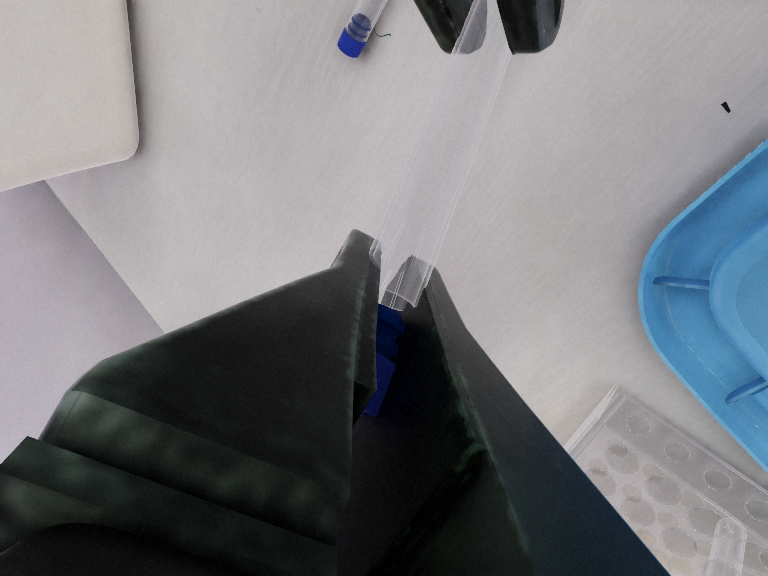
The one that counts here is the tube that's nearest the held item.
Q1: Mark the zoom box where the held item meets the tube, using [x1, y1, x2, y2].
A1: [340, 280, 450, 390]
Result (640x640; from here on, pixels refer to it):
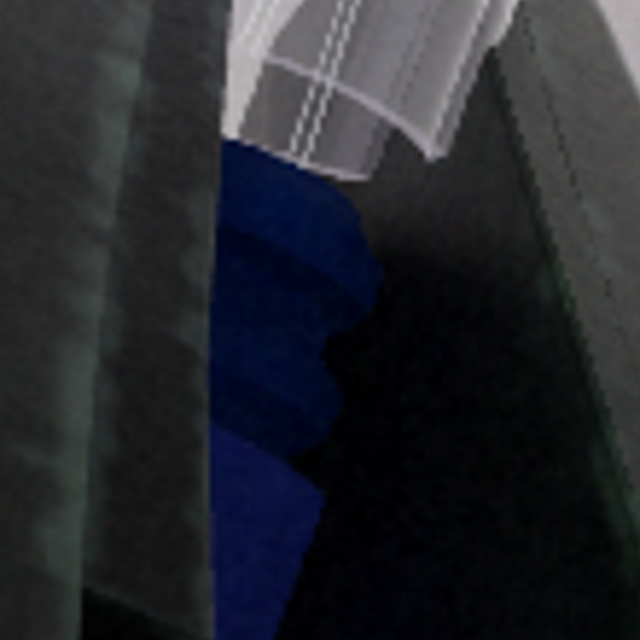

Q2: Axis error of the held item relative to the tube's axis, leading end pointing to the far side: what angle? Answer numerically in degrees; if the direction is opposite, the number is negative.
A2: +5.5

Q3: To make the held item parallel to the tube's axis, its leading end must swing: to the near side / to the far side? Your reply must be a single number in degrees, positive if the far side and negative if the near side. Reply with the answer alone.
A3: -5.5

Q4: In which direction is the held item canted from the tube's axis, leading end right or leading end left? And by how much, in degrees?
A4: Left, 0.1 degrees

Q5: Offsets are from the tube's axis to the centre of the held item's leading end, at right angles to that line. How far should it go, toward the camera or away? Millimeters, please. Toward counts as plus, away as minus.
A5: +1.7 mm

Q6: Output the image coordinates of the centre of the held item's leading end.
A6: (247, 185)

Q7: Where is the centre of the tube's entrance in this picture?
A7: (268, 106)

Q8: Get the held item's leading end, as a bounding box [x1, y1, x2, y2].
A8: [94, 107, 401, 259]

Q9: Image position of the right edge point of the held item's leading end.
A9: (399, 245)

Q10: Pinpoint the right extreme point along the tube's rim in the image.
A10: (426, 168)

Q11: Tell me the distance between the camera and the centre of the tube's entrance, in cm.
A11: 9.3 cm

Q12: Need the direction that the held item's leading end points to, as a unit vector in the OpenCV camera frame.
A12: [0.34, -0.87, 0.35]

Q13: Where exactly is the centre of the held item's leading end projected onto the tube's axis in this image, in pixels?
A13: (243, 171)

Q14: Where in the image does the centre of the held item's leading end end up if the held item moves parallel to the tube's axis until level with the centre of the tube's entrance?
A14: (272, 122)

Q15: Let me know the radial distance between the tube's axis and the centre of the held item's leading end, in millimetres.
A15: 1.7 mm
